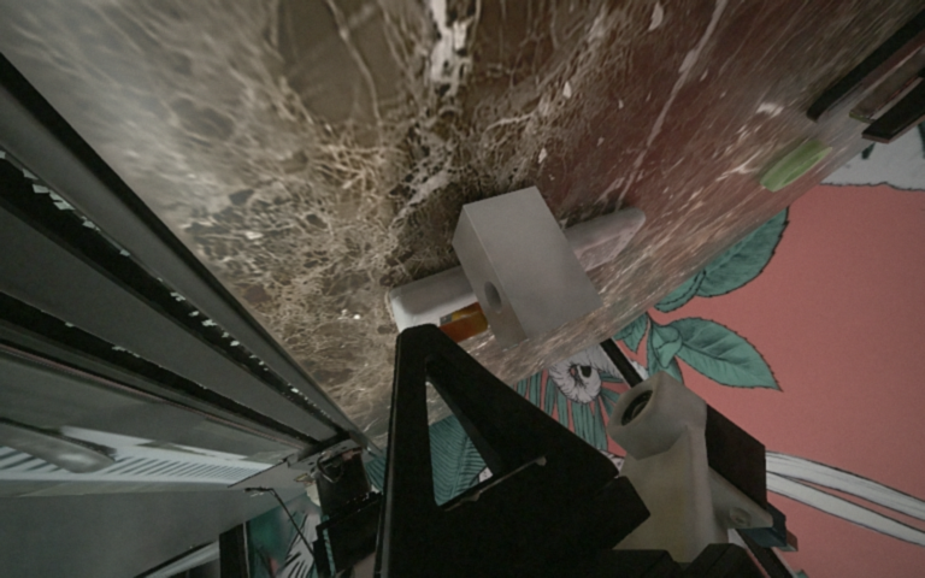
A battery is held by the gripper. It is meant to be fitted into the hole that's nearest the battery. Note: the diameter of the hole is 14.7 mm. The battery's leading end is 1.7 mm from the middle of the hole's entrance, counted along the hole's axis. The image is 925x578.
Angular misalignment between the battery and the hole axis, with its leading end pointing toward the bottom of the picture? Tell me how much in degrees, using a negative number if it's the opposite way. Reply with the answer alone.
0

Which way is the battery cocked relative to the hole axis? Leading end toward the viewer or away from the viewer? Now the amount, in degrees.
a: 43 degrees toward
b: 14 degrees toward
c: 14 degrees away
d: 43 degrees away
c

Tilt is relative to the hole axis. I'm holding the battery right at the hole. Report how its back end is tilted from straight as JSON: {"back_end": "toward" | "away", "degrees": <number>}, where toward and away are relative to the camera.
{"back_end": "toward", "degrees": 14}

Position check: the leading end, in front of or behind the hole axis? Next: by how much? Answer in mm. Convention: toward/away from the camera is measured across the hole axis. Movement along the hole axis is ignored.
behind, 17.6 mm
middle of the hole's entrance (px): (492, 297)
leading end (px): (483, 320)
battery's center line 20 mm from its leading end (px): (448, 334)
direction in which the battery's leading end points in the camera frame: [0.81, -0.26, 0.52]
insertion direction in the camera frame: [0.90, -0.32, 0.30]
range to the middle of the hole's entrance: 12.6 cm
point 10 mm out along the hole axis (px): (471, 305)
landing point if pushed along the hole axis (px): (486, 319)
